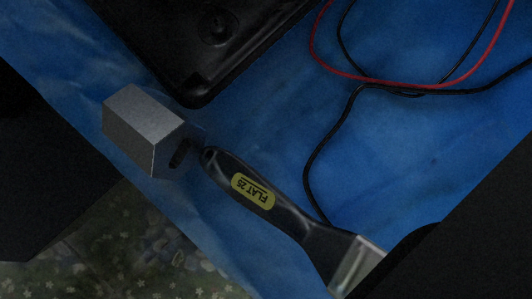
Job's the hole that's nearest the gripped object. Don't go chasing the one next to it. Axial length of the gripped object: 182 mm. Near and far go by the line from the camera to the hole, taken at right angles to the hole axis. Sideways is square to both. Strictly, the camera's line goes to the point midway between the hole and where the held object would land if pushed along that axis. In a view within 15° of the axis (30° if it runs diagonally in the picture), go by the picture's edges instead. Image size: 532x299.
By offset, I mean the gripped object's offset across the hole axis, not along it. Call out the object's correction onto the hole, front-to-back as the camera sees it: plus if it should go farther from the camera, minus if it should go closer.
-14.4 mm
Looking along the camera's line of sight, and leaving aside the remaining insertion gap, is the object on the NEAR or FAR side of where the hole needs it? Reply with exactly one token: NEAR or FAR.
FAR
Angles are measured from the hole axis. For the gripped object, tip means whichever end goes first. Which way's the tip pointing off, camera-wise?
Away from the camera.
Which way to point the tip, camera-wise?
Toward the camera.
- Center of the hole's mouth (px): [180, 153]
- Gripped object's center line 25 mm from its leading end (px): [224, 168]
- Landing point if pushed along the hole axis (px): [201, 151]
